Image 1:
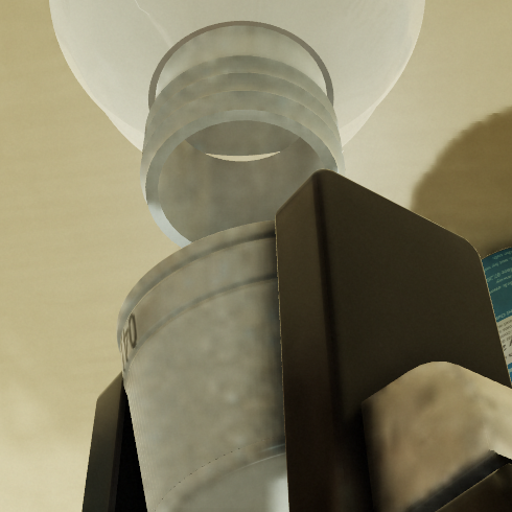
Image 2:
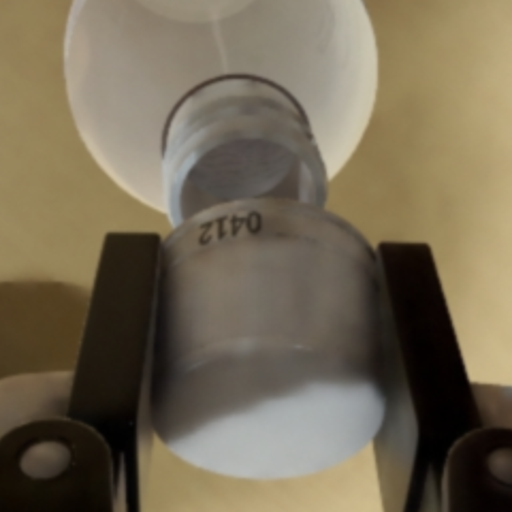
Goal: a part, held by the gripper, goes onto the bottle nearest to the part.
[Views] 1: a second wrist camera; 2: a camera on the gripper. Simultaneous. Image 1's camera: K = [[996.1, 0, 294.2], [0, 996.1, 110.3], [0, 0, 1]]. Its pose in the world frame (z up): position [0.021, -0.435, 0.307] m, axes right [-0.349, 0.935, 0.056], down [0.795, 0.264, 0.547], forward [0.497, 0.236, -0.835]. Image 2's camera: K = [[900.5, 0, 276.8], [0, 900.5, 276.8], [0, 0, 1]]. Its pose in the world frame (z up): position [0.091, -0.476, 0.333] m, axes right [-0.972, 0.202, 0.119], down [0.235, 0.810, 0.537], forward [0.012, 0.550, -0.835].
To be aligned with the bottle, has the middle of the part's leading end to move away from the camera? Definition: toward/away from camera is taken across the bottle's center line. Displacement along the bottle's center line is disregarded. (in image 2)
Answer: No
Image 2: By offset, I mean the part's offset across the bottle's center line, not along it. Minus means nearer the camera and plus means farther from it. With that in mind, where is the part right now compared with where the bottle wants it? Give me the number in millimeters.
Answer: +2.0 mm
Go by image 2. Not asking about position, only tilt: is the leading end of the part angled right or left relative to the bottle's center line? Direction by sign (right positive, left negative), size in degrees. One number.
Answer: 7.8
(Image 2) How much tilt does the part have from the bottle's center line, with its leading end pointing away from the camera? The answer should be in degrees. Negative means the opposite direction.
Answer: -12.9
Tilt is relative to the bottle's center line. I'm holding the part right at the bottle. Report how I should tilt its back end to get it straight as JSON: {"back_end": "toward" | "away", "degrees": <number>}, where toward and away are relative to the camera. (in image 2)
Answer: {"back_end": "toward", "degrees": 12.9}
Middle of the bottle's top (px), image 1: (243, 190)
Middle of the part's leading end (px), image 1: (263, 309)
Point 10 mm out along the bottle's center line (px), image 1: (244, 242)
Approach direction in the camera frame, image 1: [-0.06, -0.55, 0.84]
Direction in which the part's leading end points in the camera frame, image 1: [-0.20, -0.70, 0.68]
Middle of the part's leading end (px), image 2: (265, 282)
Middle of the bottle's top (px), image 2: (248, 201)
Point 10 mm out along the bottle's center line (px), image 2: (254, 232)
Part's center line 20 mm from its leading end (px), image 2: (266, 398)
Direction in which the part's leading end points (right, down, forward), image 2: [-0.02, -0.73, 0.69]
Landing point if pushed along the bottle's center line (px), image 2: (251, 212)
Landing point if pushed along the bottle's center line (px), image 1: (258, 194)
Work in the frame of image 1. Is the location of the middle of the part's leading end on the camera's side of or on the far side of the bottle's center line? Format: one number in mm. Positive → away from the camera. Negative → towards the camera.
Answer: 0.6
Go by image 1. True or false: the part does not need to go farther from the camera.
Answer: True
